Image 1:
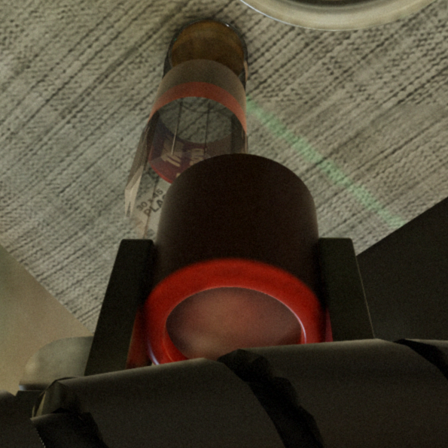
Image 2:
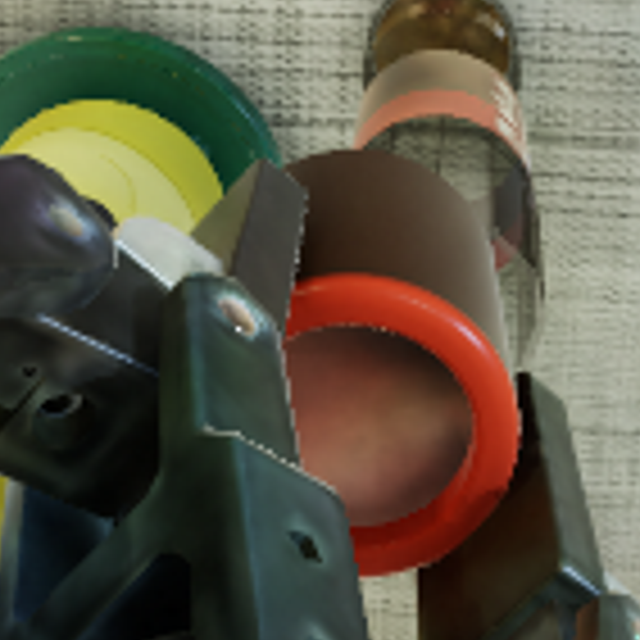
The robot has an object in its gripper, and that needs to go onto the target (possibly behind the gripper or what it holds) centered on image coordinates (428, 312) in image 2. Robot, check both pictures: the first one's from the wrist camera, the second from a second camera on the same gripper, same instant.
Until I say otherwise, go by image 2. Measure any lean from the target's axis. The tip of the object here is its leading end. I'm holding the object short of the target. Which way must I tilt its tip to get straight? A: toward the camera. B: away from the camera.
A
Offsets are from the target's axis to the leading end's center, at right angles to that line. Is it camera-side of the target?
Yes.
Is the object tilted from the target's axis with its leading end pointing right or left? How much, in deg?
left, 3°
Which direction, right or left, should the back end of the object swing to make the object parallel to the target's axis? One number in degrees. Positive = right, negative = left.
-3
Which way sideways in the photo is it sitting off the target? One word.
left
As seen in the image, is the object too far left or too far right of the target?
Too far left
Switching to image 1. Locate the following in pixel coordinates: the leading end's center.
[238, 219]
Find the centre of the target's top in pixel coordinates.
[187, 206]
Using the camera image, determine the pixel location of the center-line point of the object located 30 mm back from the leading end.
[236, 308]
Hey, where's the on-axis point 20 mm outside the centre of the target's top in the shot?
[181, 254]
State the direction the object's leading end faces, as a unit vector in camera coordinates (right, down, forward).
[0.06, -0.50, 0.87]
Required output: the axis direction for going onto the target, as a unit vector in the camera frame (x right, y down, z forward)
[0.05, -0.44, 0.89]
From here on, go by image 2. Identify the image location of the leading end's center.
[355, 278]
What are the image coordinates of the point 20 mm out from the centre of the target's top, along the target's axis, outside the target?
[421, 394]
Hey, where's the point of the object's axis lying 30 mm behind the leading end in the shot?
[344, 401]
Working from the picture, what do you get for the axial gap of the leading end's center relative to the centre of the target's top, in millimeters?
6.5 mm
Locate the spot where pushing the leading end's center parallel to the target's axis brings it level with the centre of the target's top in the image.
[359, 255]
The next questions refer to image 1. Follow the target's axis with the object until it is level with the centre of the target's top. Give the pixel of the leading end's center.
[237, 205]
